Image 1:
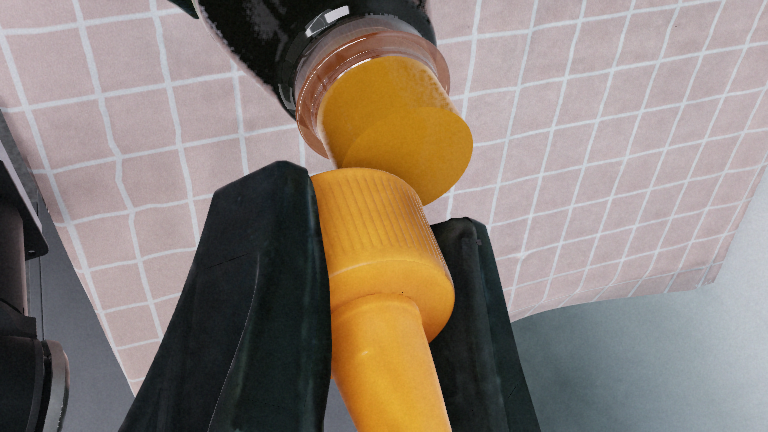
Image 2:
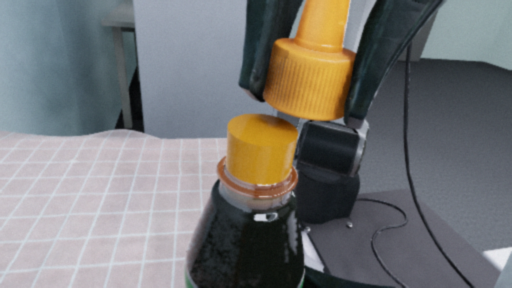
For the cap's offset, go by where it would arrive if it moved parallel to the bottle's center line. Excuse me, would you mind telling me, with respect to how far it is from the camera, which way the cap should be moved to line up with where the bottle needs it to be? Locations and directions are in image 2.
Nearer the camera
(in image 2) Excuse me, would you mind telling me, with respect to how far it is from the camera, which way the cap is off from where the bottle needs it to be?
Too far from the camera
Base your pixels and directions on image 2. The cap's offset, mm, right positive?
13.3 mm
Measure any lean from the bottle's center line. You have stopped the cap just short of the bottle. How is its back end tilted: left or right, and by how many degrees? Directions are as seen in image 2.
Right, 2°
